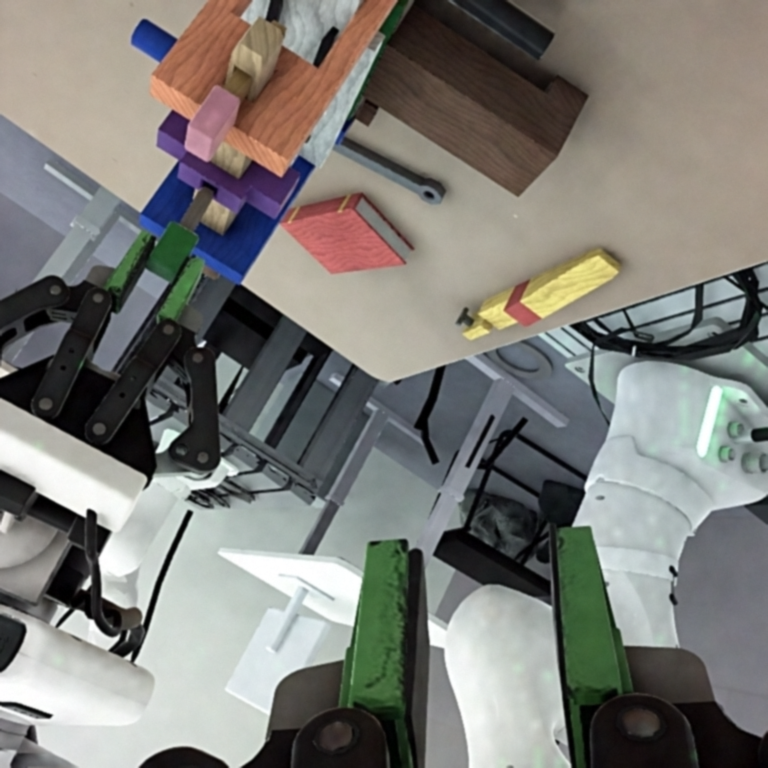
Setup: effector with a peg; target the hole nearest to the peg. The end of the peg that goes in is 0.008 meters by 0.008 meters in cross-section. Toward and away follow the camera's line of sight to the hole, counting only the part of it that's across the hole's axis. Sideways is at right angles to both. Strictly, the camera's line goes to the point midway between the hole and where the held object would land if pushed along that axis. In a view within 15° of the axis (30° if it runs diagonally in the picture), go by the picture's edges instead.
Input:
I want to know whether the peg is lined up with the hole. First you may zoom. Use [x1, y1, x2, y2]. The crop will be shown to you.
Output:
[160, 140, 260, 240]
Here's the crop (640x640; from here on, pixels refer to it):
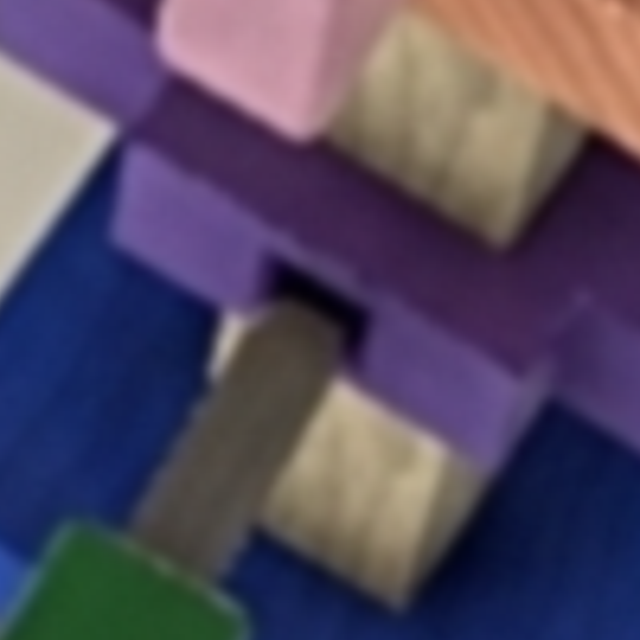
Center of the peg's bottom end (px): x=308, y=324
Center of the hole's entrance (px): x=313, y=309
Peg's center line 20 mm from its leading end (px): x=195, y=517
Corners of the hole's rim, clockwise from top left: x=268, y=252, x=370, y=315, x=358, y=366, x=257, y=304
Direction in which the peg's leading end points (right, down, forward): [0.37, -0.84, 0.39]
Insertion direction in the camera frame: [0.45, -0.82, 0.35]
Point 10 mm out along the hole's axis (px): x=249, y=403
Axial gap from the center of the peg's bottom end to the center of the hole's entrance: 3.4 mm
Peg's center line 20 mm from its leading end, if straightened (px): x=177, y=514
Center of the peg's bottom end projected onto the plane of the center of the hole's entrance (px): x=330, y=292

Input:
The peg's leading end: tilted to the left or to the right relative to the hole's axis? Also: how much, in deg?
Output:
Left, 3.6°

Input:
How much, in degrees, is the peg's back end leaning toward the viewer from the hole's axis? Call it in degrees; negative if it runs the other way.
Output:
3.7

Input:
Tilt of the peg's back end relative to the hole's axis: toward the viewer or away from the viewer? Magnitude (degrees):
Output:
Toward, 3.7°

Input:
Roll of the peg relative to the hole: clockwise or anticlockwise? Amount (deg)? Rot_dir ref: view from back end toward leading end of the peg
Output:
Hard to tell from this view: probably between 22.0° clockwise and 7.0° anticlockwise. A closer look or another angle would help.

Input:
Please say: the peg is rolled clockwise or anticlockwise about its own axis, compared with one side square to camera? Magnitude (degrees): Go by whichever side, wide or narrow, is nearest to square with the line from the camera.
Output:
Unclear from this view: probably between 18.0° clockwise and 11.0° anticlockwise. A closer look or another angle would help.

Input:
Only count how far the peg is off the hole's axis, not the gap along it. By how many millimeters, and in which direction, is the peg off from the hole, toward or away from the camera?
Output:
4.3 mm toward the camera

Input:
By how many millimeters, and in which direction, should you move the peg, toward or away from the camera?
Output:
4.3 mm away from the camera
